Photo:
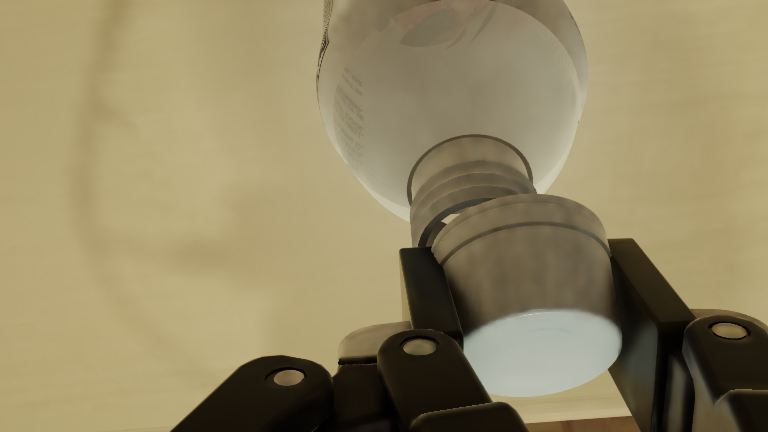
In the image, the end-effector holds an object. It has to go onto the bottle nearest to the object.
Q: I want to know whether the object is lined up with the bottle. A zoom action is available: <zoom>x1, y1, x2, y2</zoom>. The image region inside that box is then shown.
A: <zoom>360, 50, 730, 420</zoom>
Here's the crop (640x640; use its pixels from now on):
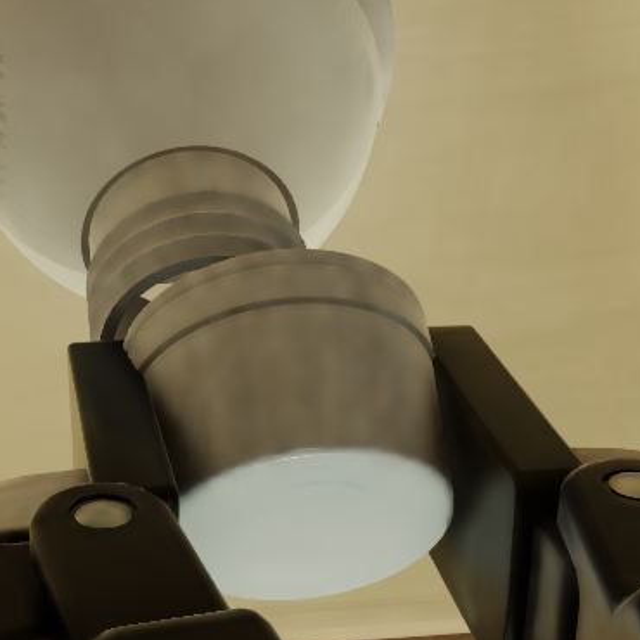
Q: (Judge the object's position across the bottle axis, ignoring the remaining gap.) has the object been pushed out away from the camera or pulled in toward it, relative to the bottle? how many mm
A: pulled in toward the camera, 2.6 mm
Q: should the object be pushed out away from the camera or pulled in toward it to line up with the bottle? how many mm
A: pushed out away from the camera, 2.6 mm
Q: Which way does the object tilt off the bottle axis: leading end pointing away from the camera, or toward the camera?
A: toward
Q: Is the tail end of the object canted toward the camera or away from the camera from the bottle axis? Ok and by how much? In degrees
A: away, 13 degrees
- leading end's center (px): (271, 345)
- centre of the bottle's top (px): (210, 346)
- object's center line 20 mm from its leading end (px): (301, 504)
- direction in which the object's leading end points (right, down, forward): [-0.05, -0.77, 0.63]
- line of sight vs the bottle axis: 40 degrees
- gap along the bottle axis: 5.1 mm
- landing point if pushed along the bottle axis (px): (265, 316)
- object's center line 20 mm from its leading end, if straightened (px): (302, 475)
